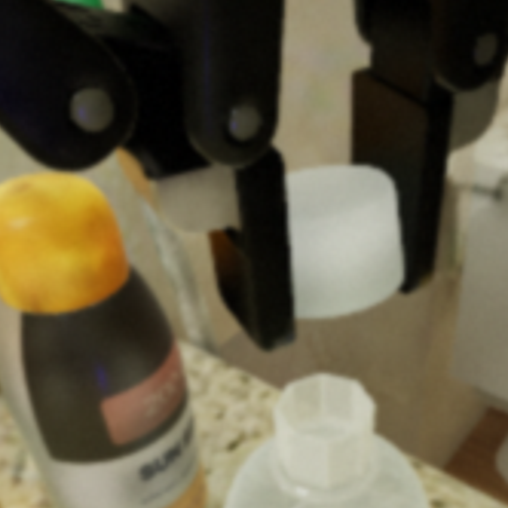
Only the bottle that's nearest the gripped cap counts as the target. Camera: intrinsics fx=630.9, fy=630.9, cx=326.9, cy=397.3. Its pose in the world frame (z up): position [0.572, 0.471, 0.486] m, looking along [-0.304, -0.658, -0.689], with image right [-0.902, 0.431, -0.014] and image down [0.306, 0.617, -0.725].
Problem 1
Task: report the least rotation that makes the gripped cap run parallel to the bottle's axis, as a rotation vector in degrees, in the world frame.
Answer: [-11, -3, 0]
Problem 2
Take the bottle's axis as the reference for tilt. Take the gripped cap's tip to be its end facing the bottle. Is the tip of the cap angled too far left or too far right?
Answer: Too far right
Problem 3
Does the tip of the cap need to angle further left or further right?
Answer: Further left
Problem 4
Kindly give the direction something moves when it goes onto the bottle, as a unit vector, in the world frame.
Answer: [0.00, 0.00, -1.00]
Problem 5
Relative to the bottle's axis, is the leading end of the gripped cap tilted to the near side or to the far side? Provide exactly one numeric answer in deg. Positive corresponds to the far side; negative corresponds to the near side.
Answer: -9
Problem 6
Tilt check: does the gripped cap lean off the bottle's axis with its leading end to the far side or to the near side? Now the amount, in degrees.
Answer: 9° to the near side
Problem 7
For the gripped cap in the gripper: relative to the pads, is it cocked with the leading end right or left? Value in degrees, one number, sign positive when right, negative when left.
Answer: 0
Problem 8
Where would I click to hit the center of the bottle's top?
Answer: [323, 406]
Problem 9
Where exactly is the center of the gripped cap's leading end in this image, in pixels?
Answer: [330, 283]
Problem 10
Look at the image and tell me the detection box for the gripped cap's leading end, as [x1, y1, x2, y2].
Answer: [258, 252, 404, 319]
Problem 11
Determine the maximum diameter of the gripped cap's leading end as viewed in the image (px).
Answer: 147
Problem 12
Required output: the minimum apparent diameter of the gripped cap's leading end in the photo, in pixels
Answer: 62
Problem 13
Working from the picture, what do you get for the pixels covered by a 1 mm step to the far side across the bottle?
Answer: 3.0
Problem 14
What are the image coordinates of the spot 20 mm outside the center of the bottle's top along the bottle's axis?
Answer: [321, 339]
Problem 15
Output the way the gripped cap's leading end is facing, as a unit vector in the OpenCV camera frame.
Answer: [0.15, 0.81, 0.57]
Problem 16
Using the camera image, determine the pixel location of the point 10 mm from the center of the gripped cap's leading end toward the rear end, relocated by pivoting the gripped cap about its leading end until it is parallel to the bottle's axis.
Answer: [330, 237]
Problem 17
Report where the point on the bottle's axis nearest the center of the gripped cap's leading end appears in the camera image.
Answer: [320, 284]
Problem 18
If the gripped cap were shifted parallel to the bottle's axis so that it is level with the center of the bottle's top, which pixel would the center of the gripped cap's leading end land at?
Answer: [332, 405]
